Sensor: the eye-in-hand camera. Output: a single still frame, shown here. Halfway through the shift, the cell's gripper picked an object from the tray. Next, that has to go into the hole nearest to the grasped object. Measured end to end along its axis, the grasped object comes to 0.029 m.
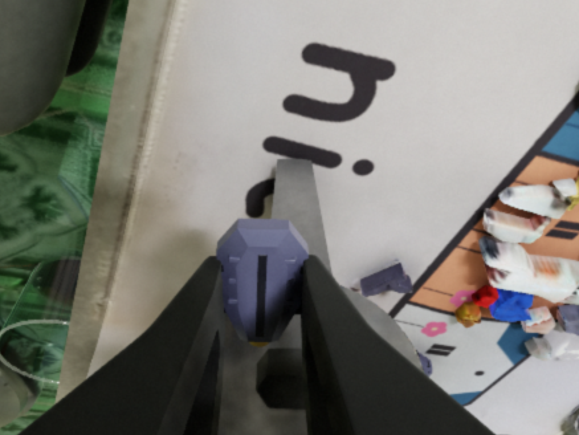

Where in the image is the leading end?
[259, 339]

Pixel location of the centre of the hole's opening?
[303, 377]

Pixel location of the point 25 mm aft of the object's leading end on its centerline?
[262, 240]

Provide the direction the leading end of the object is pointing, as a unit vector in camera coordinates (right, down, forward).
[-0.04, 0.89, 0.45]

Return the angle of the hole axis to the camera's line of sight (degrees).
28°

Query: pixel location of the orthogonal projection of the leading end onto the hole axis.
[309, 339]

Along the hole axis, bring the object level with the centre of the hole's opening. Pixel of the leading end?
[257, 377]

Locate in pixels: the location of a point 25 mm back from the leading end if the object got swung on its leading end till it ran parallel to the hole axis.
[262, 267]

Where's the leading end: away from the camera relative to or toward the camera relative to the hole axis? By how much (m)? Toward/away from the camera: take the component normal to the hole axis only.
toward, 0.0012 m

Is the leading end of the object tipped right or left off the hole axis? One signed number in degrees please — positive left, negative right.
-2

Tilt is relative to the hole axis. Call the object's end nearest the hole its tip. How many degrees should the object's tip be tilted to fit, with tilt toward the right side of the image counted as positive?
-2°

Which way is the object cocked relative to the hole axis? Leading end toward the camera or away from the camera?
toward

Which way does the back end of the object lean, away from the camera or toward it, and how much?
Away from the camera, 18 degrees.
